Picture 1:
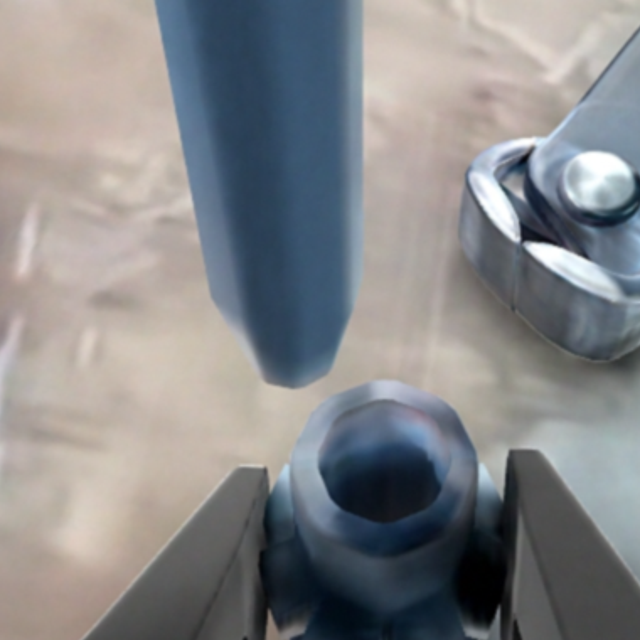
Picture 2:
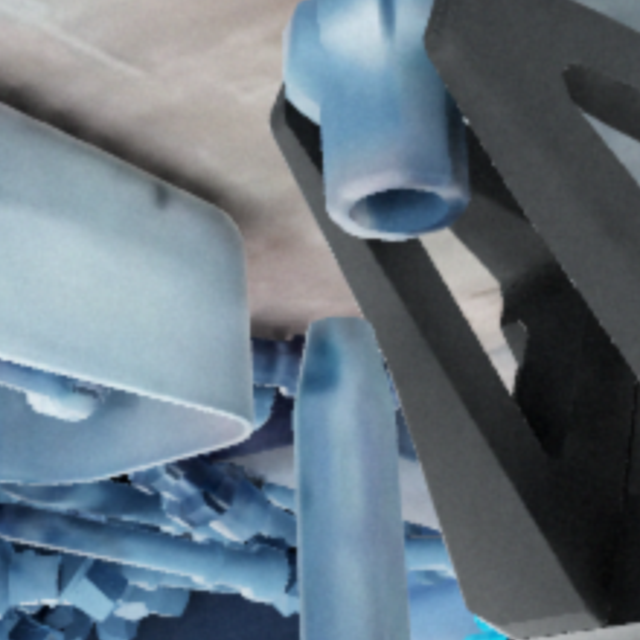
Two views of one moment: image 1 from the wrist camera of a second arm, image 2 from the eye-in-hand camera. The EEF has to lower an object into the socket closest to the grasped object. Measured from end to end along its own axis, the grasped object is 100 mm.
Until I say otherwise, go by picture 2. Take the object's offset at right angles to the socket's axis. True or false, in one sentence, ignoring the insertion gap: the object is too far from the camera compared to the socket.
True, it is too far from the camera.
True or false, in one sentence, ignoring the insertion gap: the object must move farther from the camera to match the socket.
False, it must not move farther from the camera.
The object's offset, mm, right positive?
-7.1 mm
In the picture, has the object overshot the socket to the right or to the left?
It has overshot to the left.
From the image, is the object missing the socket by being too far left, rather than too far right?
Yes
